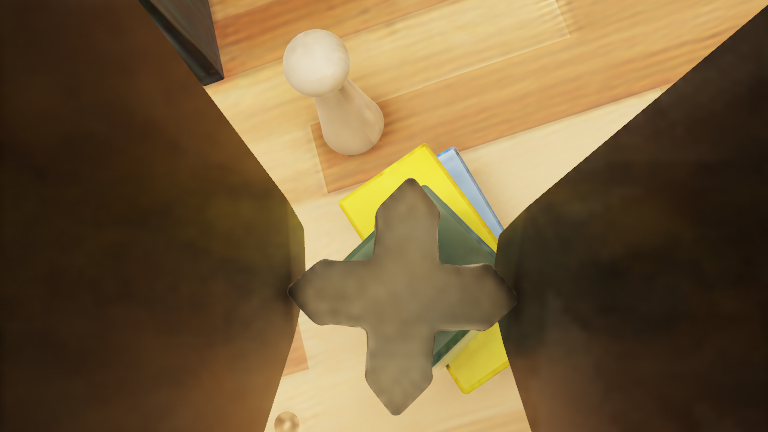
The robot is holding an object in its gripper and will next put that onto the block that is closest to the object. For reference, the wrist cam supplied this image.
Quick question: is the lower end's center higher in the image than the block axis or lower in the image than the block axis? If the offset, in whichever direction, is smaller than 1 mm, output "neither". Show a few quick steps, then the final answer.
Lower end at (396, 290), block at (420, 277)
Gap along the axis ≈ 12.6 mm
Pushed straight on, it lands at (405, 297)
Its miss has a component of 19.7 px down in the image
Scale that way ≈ 4.92 px/mm
Offset = 19.7 / 4.92 = 4.0 mm
Final answer: Lower
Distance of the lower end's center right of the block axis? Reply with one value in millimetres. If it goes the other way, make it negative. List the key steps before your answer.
Lower end at (396, 290), block at (420, 277)
Gap along the axis ≈ 12.6 mm
Pushed straight on, it lands at (405, 297)
Its miss has a component of 15.0 px left
Scale that way ≈ 4.89 px/mm
Offset = 15.0 / 4.89 = 3.1 mm
Final answer: -3.1
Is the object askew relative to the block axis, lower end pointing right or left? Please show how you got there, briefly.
Lower end at (396, 290)
20 mm back along its center line: (401, 293)
If it were straight, that would be at (376, 275)
The difference has a component of 24.5 px right
At about 6.56 px/mm, that's 24.5 / 6.56 = 3.7 mm
Its rear end leans asin(3.7 / 20) = 11° that way, so its lower end points left
Final answer: Left
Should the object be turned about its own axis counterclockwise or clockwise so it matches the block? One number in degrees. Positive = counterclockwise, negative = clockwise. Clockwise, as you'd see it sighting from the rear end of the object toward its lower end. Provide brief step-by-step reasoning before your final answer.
Across its lower end, its midline runs from (345, 337) to (446, 244)
Matched to the block, that would run from (346, 338) to (445, 243)
So it's rolled about 1° clockwise
Final answer: 1
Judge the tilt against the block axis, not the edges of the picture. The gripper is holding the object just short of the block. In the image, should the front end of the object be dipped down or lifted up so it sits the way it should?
down
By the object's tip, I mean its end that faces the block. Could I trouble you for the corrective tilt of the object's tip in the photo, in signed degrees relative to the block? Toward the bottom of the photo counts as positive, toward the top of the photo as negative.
+8°
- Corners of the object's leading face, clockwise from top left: (301, 288), (402, 196), (490, 292), (390, 386)
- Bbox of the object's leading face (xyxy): [301, 196, 490, 386]
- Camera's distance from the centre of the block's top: 12.4 cm
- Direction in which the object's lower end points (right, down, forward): [-0.02, 0.10, 0.99]
